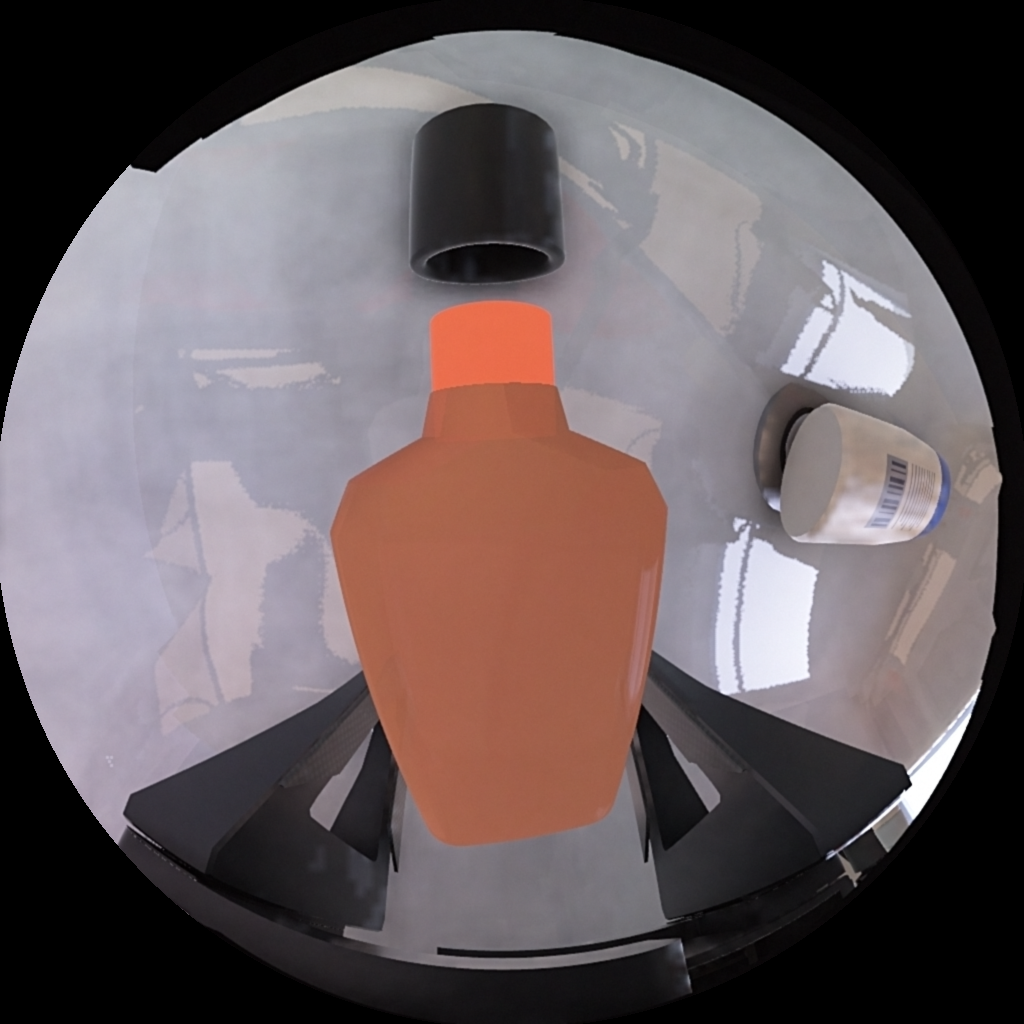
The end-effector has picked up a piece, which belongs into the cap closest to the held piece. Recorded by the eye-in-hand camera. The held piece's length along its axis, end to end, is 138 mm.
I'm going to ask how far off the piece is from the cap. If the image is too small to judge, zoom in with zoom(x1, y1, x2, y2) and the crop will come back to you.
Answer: zoom(170, 160, 710, 700)
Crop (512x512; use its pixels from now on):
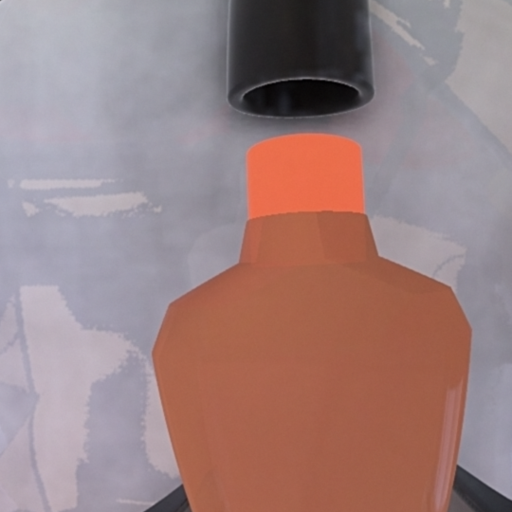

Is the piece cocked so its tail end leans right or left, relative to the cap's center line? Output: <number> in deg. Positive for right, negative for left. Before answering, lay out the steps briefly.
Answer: Leading end at (304, 152)
50 mm back along its center line: (315, 388)
If it were straight, that would be at (313, 376)
The difference has a component of 1.2 px right
At about 4.4 px/mm, that's 1.2 / 4.4 = 0.3 mm
Its tail end leans asin(0.3 / 50) = 0° that way
So: 0

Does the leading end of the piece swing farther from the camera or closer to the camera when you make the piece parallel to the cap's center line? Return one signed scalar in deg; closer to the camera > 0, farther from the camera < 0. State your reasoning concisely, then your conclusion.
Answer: Leading end at (304, 152)
50 mm back along its center line: (315, 388)
If it were straight, that would be at (313, 376)
The difference has a component of 13.7 px closer to the camera
At about 2.15 px/mm, that's 13.7 / 2.15 = 6.4 mm
Its tail end leans asin(6.4 / 50) = 7° that way, so its leading end points farther from the camera
So: +7

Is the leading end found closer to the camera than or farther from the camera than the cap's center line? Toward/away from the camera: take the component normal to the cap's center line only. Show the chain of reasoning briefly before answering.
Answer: Leading end at (304, 152), cap at (301, 100)
Gap along the axis ≈ 12.2 mm
Pushed straight in, it lands at (302, 97)
Its miss has a component of 3.2 px closer to the camera
Scale that way ≈ 1.44 px/mm
Offset = 3.2 / 1.44 = 2.2 mm
So: closer

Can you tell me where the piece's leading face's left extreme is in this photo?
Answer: (247, 156)

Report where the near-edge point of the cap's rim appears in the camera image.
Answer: (300, 80)

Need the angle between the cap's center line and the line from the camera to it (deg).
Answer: 72°

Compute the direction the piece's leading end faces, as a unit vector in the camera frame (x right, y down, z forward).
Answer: [-0.04, -0.97, -0.24]

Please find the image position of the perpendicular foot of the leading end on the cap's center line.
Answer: (302, 154)

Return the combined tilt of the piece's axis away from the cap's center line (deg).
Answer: 7°
